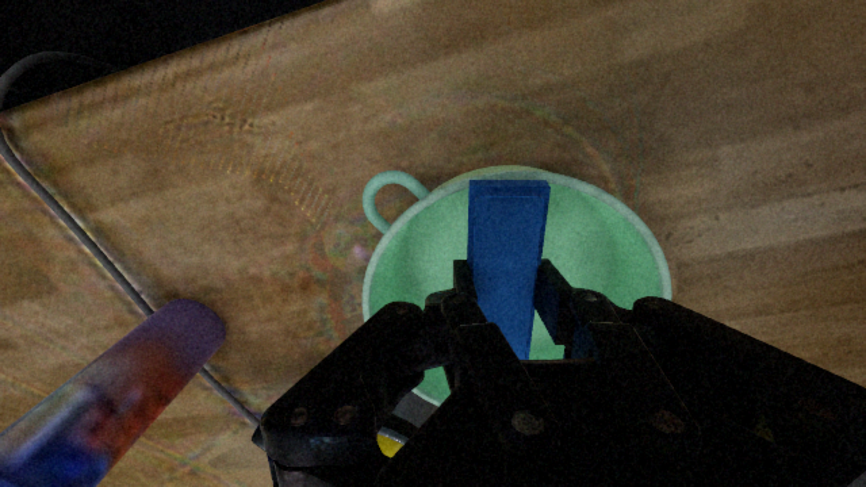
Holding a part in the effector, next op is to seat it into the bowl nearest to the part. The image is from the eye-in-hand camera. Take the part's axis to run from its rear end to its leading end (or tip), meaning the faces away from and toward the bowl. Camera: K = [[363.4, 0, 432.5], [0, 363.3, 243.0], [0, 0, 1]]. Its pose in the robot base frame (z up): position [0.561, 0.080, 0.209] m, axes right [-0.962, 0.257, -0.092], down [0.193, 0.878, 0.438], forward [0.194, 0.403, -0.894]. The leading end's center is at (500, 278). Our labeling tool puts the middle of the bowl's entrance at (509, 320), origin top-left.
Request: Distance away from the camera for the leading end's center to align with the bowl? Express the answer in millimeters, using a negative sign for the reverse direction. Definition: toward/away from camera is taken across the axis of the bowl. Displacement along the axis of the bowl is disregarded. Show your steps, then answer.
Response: Leading end at (500, 278), bowl at (509, 320)
Gap along the axis ≈ 3.6 mm
Pushed straight in, it lands at (499, 274)
Its miss has a component of 47.0 px towards the camera
Scale that way ≈ 1.67 px/mm
Offset = 47.0 / 1.67 = 28.1 mm
Answer: 28.1
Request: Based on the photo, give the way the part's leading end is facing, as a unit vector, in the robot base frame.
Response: [0.00, 0.00, -1.00]
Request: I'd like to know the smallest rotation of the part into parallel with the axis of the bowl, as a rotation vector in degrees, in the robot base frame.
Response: [0, 0, 0]
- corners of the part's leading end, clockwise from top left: (469, 179), (546, 179), (525, 356), (464, 353)
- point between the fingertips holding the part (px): (499, 278)
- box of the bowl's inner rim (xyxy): [369, 181, 662, 419]
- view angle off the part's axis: 32 degrees
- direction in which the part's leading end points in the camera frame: [0.09, -0.44, 0.89]
